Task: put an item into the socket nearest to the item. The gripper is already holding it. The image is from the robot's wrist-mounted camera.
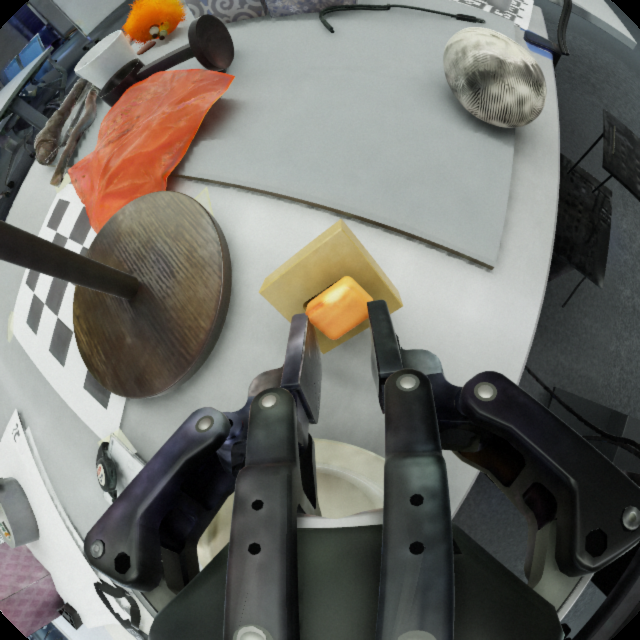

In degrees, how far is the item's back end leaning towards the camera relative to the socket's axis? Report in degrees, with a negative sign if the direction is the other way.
9
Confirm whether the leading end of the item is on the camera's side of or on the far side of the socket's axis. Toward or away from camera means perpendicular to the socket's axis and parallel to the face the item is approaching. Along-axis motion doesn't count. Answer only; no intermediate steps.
camera's side
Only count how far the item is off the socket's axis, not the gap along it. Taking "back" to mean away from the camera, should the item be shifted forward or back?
back
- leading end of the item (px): [339, 301]
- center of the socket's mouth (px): [339, 305]
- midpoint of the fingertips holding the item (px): [344, 328]
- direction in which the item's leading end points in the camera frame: [0.01, -0.43, 0.90]
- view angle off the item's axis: 22 deg
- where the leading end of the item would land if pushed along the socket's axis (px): [339, 295]
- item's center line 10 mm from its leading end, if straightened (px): [339, 315]
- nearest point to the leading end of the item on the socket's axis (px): [338, 311]
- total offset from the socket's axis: 0.48 cm
